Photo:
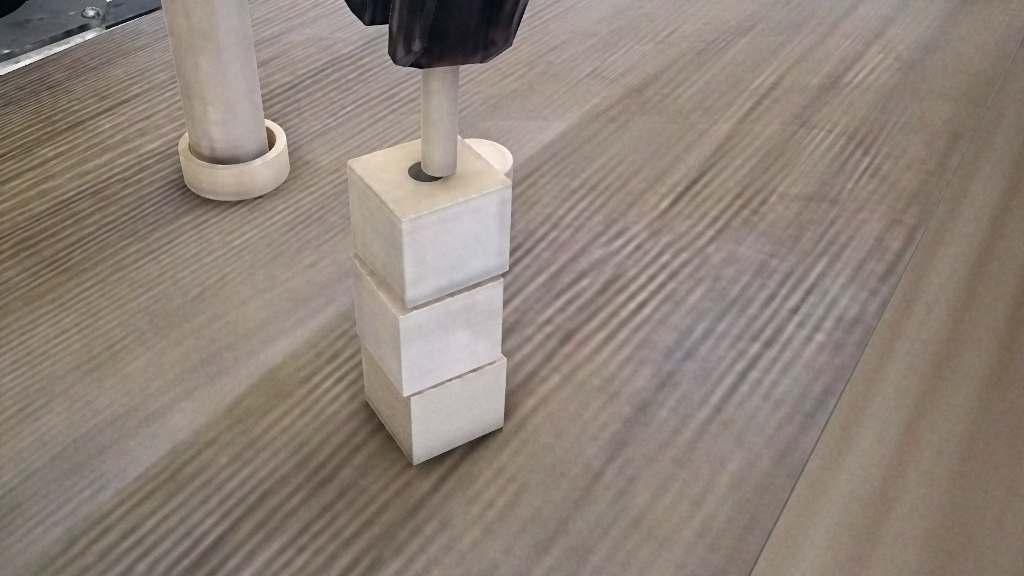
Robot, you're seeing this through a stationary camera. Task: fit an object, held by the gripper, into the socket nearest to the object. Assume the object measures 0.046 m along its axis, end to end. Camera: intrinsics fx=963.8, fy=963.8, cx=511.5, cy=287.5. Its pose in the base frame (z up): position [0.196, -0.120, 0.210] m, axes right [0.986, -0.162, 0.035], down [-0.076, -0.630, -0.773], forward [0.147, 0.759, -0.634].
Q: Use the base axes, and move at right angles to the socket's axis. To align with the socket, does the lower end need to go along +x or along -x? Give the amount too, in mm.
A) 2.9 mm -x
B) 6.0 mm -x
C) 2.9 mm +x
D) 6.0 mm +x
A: A

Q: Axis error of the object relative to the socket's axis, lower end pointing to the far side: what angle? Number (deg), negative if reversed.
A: 0

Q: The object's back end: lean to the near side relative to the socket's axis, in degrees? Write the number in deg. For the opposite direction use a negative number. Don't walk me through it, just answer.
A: 0

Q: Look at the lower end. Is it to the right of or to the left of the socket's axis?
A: right

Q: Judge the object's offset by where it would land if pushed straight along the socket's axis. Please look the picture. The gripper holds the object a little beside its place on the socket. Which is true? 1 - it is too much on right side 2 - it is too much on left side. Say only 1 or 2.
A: 1

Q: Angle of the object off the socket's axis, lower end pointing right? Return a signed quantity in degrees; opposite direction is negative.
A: -1

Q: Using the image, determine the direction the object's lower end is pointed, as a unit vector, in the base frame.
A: [-0.02, 0.01, -1.00]

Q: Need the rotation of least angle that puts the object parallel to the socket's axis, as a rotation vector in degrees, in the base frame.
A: [-1, -1, 0]

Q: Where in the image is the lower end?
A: (439, 167)

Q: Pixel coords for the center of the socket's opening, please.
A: (427, 170)

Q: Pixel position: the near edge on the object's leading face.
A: (439, 177)

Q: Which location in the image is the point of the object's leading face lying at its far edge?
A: (438, 158)

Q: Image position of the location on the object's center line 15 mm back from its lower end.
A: (439, 113)

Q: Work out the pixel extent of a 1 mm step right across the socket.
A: 4.2

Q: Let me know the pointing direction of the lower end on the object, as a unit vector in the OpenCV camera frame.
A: [-0.06, 0.77, 0.64]

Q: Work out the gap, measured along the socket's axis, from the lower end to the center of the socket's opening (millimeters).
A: 0.7

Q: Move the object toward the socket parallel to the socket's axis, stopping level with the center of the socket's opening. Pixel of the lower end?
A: (439, 170)
